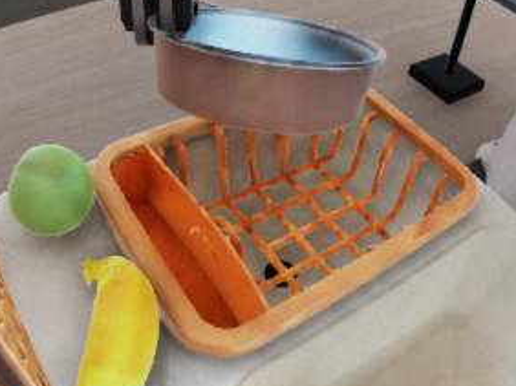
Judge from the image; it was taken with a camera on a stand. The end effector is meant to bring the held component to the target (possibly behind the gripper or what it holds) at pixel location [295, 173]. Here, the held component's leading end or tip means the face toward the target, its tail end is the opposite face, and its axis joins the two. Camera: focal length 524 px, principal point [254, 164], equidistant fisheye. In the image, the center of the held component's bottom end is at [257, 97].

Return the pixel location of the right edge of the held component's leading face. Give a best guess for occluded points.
[355, 114]
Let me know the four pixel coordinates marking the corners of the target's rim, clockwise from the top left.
[100, 158], [342, 74], [478, 187], [214, 339]
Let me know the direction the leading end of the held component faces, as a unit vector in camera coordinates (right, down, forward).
[-0.14, 0.90, 0.42]
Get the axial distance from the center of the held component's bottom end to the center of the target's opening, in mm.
29.2
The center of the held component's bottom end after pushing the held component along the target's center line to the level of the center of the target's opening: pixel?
[253, 148]
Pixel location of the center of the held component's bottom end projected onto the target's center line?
[303, 122]
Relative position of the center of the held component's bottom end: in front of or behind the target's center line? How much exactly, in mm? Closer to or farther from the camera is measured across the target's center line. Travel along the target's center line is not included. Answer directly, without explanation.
13.3 mm behind
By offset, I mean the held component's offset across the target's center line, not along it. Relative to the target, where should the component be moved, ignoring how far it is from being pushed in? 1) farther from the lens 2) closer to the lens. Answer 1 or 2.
2
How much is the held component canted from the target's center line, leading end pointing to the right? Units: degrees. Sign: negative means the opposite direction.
-2.7
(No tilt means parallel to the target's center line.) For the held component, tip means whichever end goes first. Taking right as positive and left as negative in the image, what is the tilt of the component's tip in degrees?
-2.7°
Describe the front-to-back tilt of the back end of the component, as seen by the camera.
Leaning away from the camera
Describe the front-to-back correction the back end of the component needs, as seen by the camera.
Leaning toward the camera
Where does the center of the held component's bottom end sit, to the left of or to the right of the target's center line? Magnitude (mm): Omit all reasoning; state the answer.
20.4 mm left
